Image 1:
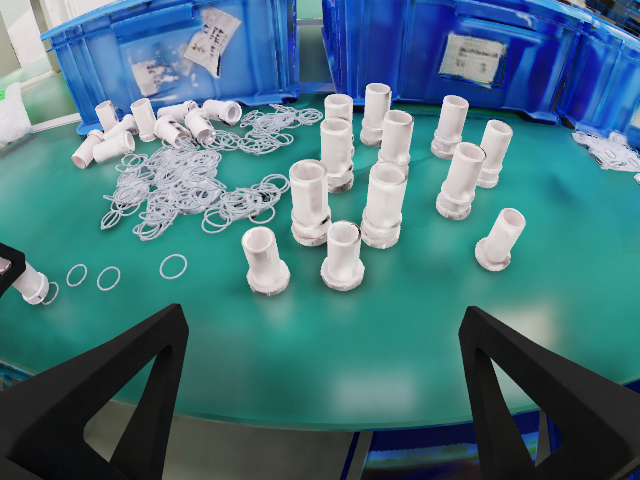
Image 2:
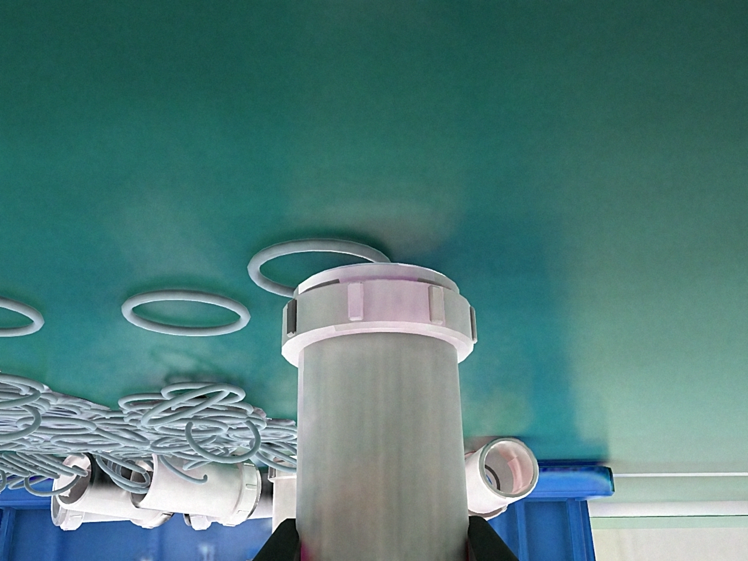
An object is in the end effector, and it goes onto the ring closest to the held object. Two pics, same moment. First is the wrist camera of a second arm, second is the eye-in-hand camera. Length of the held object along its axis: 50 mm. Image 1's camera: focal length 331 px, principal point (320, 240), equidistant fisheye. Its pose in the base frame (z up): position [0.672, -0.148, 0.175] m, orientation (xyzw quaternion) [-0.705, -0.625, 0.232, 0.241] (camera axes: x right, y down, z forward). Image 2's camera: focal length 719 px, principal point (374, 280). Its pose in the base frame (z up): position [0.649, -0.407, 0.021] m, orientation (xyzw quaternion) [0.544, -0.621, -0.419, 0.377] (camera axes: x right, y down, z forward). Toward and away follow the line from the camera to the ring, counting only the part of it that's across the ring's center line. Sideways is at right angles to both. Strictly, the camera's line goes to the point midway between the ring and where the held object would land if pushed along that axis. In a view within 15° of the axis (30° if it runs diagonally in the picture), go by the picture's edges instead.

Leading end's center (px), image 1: (39, 291)
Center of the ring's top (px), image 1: (48, 292)
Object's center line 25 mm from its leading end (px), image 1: (22, 276)
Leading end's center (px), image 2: (376, 293)
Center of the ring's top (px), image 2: (320, 276)
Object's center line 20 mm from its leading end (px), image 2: (379, 417)
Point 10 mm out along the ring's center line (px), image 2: (320, 334)
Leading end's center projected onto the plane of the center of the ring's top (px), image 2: (375, 270)
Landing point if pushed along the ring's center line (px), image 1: (41, 294)

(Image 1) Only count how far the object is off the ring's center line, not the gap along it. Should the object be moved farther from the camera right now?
No

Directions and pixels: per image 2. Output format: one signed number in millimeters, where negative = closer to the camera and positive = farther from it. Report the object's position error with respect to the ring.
-2.8
